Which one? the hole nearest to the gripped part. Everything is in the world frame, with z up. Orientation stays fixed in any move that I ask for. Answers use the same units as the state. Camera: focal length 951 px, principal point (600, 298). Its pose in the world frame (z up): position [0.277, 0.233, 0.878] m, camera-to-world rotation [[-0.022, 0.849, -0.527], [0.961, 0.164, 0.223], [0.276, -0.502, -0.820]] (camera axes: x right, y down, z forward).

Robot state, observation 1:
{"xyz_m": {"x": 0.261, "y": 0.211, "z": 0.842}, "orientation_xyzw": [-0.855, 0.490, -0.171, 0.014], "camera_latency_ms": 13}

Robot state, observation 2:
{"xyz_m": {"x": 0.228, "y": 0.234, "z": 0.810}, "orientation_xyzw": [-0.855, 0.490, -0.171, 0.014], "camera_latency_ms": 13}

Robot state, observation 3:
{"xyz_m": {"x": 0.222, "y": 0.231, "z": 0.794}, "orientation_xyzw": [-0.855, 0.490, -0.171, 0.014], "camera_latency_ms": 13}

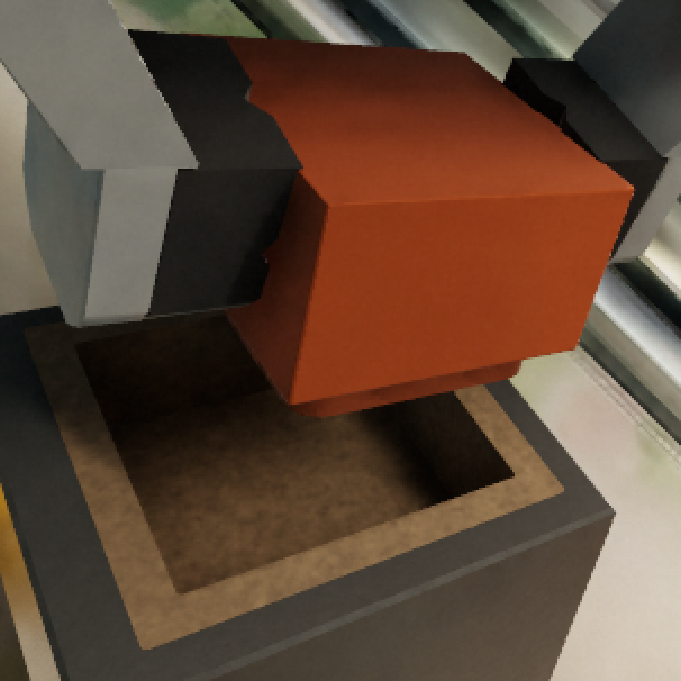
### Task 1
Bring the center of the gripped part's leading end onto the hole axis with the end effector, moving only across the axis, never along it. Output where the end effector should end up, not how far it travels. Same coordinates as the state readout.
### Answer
{"x": 0.223, "y": 0.225, "z": 0.794}
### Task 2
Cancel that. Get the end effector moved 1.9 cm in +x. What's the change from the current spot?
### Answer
{"x": 0.019, "y": 0.000, "z": 0.000}
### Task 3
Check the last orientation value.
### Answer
[-0.855, 0.490, -0.171, 0.014]
